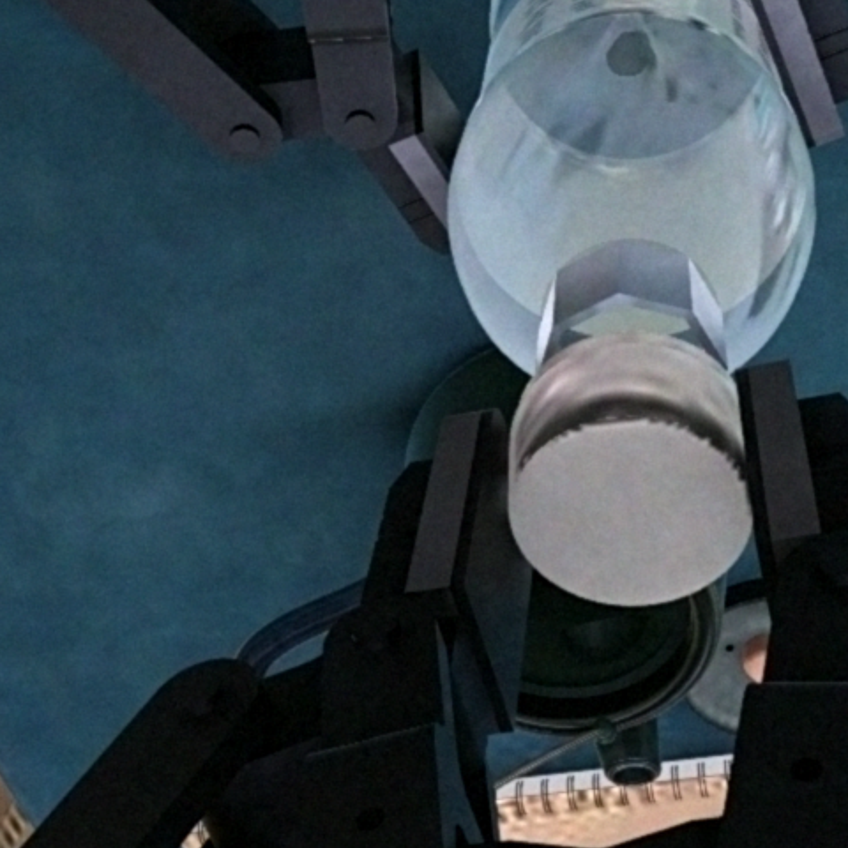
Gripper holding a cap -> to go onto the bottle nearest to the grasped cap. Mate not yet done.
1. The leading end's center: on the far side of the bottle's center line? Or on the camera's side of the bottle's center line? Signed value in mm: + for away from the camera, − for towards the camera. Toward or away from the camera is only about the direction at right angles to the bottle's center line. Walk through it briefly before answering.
Leading end at [630, 427], bottle at [629, 378]
Gap along the axis ≈ 5.8 mm
Pushed straight on, it lands at [630, 403]
Its miss has a component of 24.4 px away from the camera
Scale that way ≈ 6.33 px/mm
Offset = 24.4 / 6.33 = 3.9 mm
=> 3.9
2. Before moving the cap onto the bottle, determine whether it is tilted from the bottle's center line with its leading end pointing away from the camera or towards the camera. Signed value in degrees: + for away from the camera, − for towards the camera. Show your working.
If it were straight, the cap would be seen about 34° from end-on
It's seen about 35° from end-on
Its rear end leans 35 - 34 = 1° away from the camera, so its leading end points towards the camera
=> -1
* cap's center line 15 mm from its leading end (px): [631, 497]
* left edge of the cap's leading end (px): [516, 427]
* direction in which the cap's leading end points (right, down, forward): [0.06, -0.59, 0.80]
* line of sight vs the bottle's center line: 32 degrees
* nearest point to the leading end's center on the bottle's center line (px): [629, 402]
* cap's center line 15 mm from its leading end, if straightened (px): [630, 495]
